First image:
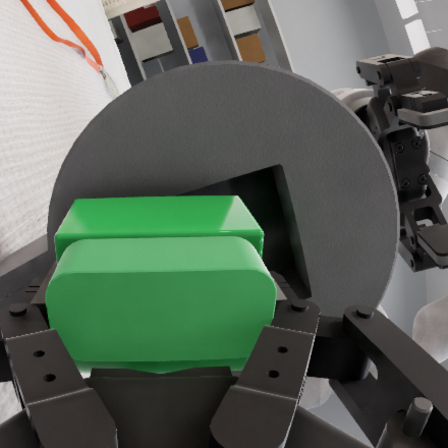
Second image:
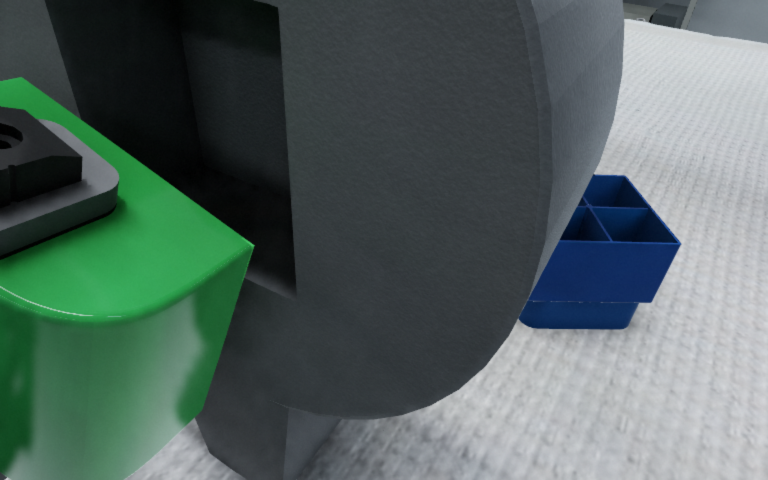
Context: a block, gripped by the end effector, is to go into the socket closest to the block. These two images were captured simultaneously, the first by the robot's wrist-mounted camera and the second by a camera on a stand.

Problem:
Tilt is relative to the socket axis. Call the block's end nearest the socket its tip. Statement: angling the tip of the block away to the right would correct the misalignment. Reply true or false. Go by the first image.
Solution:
true
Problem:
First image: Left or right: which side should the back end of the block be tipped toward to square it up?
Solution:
Left
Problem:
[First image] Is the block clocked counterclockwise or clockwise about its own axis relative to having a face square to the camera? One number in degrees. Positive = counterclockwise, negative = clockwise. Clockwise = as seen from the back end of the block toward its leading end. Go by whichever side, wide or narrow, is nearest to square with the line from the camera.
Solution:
-1.5
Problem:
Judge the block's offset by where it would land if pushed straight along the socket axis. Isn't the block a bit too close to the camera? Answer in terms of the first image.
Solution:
No
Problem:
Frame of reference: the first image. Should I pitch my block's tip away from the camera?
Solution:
Yes.
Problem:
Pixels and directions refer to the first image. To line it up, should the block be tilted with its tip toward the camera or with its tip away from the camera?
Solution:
Tilt it 1.8° with its tip away from the camera.
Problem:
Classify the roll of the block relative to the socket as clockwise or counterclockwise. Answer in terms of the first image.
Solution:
clockwise
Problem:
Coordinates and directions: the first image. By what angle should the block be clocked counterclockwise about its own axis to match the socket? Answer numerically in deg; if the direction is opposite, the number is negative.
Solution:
18.6
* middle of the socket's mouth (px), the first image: (228, 255)
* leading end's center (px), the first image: (158, 272)
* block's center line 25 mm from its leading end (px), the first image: (159, 304)
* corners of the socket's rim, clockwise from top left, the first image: (133, 209), (281, 162), (312, 297), (180, 333)
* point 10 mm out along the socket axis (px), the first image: (230, 264)
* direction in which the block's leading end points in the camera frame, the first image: [0.01, -0.37, 0.93]
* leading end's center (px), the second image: (120, 263)
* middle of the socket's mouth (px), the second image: (171, 138)
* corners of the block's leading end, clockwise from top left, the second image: (17, 74), (256, 244), (201, 412), (27, 276)
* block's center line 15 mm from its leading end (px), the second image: (61, 296)
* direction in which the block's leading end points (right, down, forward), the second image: [0.44, -0.44, 0.79]
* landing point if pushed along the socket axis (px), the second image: (170, 232)
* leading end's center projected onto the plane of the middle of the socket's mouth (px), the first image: (161, 257)
